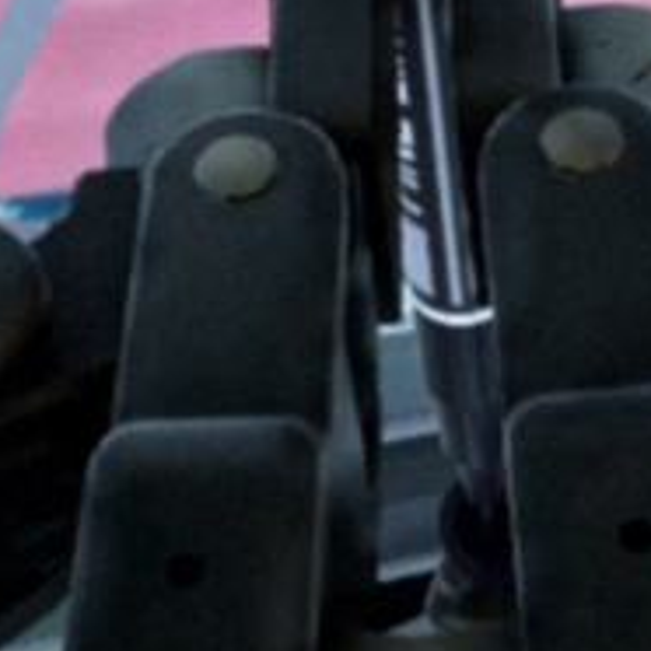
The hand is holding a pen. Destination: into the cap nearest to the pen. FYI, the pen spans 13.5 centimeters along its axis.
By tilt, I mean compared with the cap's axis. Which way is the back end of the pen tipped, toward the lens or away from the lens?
Away from the lens
